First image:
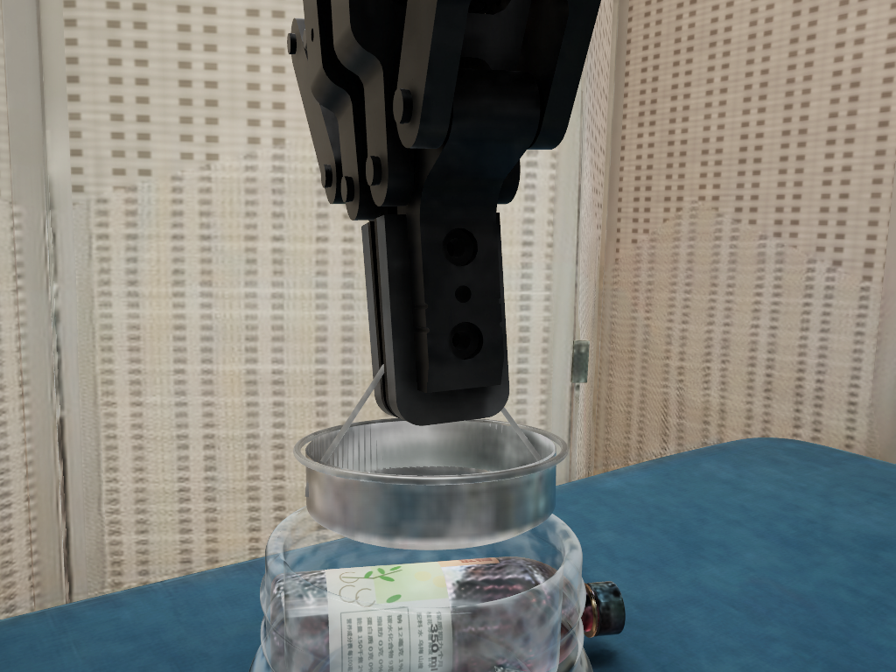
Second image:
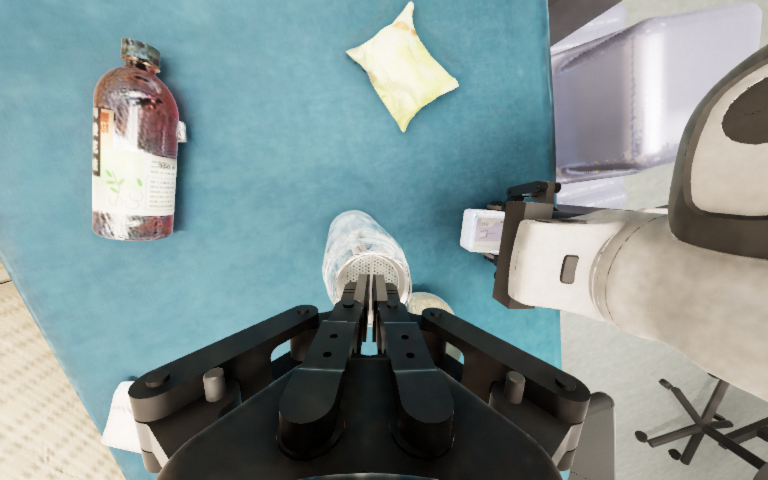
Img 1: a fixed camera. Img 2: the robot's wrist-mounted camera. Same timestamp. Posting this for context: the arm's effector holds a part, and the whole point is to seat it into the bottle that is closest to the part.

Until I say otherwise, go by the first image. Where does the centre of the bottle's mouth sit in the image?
[425, 535]

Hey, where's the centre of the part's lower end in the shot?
[431, 513]

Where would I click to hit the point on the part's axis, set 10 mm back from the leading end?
[431, 461]

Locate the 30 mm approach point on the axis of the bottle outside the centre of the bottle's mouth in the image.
[428, 381]

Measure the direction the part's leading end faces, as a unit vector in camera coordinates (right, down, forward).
[0.00, 1.00, 0.08]

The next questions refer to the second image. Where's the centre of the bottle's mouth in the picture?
[369, 281]

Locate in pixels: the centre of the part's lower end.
[371, 282]

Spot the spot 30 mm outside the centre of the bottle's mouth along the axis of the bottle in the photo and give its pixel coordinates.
[375, 299]

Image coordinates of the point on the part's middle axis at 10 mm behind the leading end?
[372, 287]

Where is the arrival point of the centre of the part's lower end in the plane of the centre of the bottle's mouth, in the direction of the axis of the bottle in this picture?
[370, 280]

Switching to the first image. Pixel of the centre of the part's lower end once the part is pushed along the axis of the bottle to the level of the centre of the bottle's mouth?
[431, 535]

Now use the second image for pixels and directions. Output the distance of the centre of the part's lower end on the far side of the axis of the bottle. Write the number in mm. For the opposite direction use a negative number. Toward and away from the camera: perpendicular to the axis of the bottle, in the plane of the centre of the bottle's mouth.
-0.7

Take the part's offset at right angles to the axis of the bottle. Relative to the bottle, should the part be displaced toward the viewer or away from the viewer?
Away from the viewer

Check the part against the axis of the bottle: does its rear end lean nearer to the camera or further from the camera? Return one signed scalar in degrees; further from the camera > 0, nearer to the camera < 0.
-2

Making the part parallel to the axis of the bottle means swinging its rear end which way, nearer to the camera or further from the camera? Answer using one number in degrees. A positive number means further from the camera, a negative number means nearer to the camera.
2

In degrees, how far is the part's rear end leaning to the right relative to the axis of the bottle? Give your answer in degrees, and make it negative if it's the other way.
-4

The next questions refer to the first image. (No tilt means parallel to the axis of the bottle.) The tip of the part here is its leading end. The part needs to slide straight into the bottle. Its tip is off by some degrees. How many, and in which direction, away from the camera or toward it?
4 degrees, toward the camera.
